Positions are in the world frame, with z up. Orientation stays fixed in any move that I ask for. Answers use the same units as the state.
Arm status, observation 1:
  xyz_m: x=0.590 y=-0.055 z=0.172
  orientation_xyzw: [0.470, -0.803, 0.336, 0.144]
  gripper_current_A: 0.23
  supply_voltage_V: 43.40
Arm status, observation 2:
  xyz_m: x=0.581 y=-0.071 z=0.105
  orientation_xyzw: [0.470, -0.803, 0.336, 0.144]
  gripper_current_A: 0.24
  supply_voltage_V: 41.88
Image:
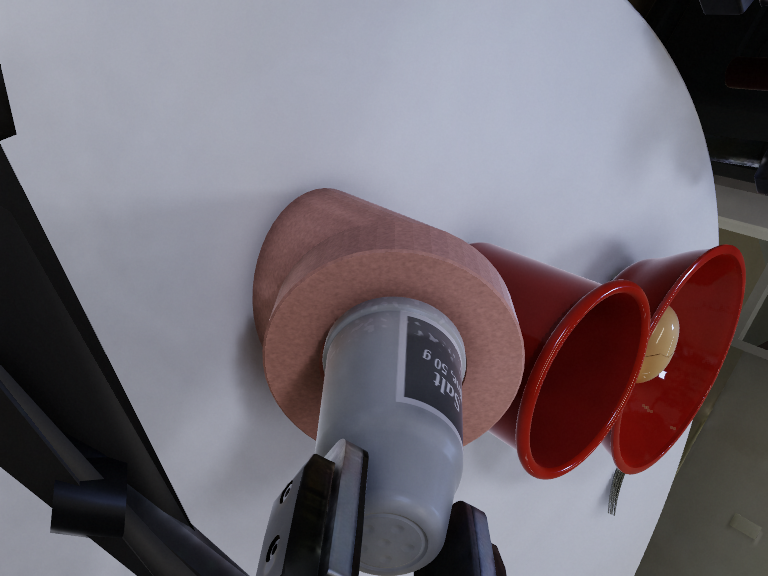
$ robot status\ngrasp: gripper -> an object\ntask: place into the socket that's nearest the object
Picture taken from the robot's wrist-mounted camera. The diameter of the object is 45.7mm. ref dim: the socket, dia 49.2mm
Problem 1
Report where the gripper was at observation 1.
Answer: x=0.590 y=-0.055 z=0.172
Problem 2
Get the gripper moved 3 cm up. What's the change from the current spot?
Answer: x=0.000 y=0.000 z=0.030
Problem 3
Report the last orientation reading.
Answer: [0.470, -0.803, 0.336, 0.144]
